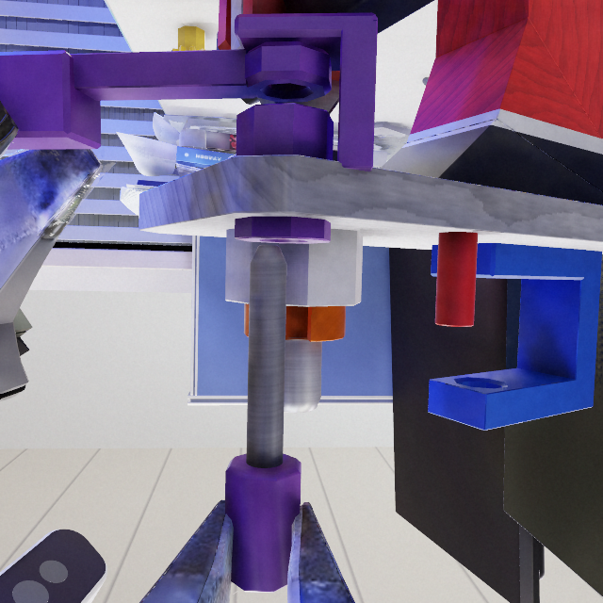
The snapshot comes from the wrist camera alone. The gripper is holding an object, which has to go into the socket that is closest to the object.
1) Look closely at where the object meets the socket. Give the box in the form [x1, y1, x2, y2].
[130, 150, 360, 380]
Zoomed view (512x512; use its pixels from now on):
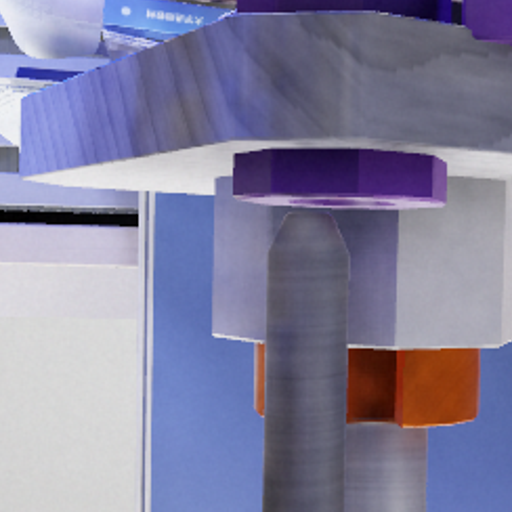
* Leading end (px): (309, 212)

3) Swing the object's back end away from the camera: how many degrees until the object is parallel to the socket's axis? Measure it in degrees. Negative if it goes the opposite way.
1
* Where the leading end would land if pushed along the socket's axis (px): (309, 197)
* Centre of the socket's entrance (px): (341, 202)

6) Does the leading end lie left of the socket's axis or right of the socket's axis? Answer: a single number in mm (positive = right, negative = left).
-3

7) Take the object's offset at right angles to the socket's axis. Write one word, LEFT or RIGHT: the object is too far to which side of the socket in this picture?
LEFT
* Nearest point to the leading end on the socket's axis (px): (340, 216)
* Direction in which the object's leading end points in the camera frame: [0.02, -1.00, -0.04]
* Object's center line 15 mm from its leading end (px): (305, 389)
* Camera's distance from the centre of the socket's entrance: 10.6 cm

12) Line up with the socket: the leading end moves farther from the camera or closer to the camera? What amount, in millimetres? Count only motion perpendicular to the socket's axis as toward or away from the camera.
Can't tell exactly from this view: probably between 6 mm closer and 9 mm farther. A closer look or another angle would help.
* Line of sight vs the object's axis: 86°
